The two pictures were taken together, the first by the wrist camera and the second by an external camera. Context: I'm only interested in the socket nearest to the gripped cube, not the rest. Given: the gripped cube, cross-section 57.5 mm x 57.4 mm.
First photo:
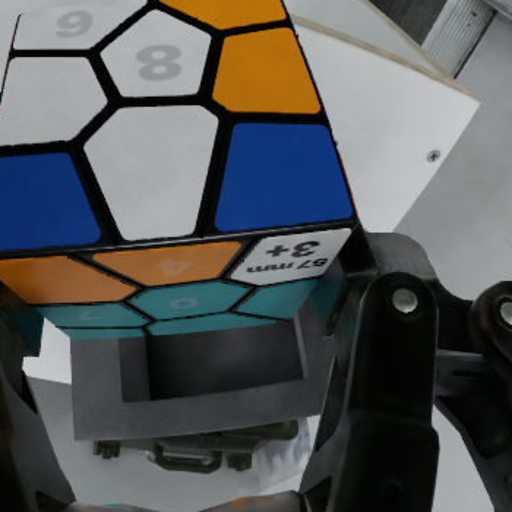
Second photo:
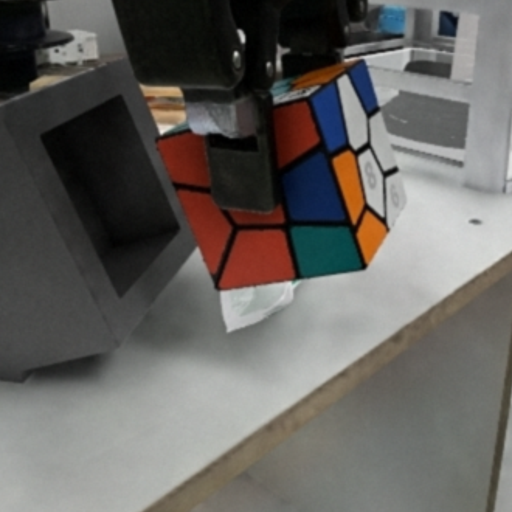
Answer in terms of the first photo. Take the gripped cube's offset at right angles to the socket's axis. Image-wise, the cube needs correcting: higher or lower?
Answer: Lower

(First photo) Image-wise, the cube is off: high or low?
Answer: High

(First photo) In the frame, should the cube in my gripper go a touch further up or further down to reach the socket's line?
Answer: down

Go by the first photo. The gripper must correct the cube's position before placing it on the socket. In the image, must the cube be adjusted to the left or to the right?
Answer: To the right

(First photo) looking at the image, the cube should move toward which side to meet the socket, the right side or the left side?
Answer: the right side

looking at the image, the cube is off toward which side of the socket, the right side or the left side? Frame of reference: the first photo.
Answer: the left side

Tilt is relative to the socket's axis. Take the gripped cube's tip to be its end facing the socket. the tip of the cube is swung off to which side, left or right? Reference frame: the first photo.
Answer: left

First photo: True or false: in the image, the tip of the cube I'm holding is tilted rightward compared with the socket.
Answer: False

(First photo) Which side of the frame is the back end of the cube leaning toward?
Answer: Right
